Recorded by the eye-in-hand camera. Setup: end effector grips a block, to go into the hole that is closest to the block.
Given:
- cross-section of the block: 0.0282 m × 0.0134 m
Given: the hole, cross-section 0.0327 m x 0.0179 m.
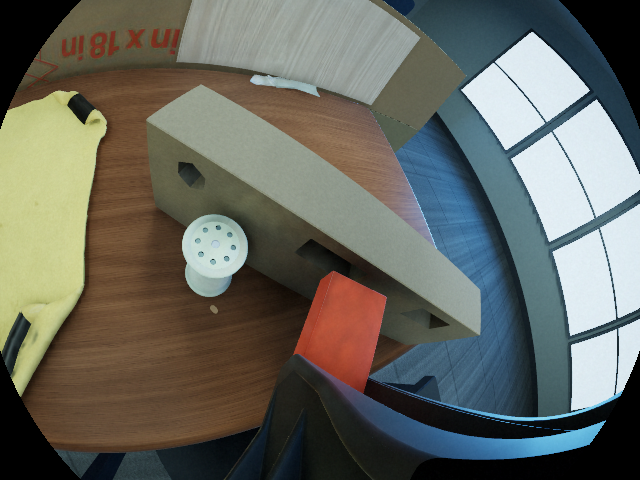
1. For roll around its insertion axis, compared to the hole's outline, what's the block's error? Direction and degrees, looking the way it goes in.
Counterclockwise 8°
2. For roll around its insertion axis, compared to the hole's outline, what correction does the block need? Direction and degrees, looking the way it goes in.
Clockwise 8°
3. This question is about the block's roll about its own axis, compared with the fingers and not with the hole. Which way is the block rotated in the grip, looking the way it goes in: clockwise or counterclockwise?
counterclockwise
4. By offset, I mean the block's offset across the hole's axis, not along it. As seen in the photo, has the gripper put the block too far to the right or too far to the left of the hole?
It has put it too far to the right.
